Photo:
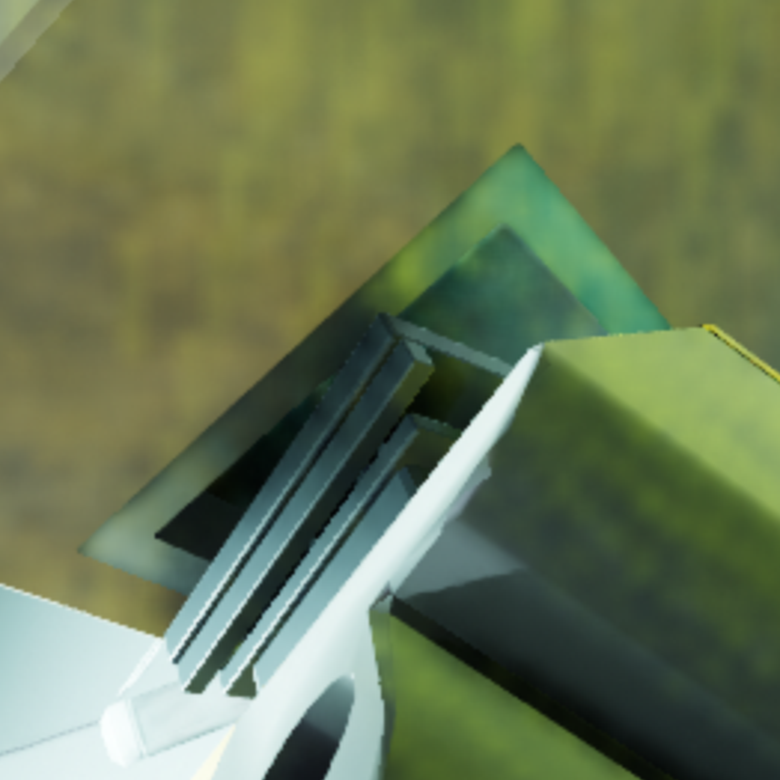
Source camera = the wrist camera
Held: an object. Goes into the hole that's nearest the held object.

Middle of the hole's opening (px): [454, 480]
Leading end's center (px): [439, 535]
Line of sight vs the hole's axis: 53°
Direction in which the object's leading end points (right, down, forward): [-0.33, -0.65, 0.68]
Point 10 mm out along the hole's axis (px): [492, 547]
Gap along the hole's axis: 4.1 mm
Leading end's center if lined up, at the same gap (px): [469, 506]
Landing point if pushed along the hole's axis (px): [425, 508]
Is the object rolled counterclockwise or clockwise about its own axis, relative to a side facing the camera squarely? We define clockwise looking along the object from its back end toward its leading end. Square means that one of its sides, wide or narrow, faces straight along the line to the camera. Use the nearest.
Counterclockwise
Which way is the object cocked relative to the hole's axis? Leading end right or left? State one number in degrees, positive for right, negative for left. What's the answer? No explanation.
1
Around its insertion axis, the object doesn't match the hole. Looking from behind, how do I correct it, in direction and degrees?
Clockwise by 16°
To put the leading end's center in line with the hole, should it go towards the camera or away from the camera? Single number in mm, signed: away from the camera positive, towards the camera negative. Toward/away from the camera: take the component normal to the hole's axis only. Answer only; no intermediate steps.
-1.9
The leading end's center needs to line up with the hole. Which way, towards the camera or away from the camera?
Towards
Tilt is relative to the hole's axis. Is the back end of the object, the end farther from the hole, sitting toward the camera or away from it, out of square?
Toward the camera
